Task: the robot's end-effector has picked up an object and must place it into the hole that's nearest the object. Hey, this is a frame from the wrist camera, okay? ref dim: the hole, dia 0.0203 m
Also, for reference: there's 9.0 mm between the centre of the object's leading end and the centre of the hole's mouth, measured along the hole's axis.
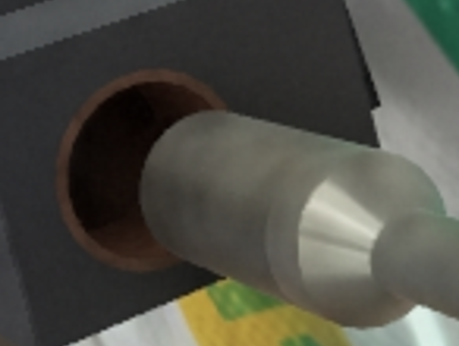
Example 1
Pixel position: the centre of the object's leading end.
[208, 185]
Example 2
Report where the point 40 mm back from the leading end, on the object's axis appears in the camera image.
[390, 249]
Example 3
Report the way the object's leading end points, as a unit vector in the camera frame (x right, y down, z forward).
[-0.51, -0.02, 0.86]
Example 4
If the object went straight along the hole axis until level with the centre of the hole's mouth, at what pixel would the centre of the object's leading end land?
[175, 175]
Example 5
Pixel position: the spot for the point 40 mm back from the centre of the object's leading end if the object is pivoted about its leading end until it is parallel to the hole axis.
[395, 239]
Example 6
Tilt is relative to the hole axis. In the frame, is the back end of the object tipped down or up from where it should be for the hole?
down
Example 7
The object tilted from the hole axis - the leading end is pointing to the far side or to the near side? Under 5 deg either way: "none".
none
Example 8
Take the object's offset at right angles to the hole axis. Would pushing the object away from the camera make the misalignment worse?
Yes
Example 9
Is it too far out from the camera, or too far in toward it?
Too far out from the camera, 3.0 mm.
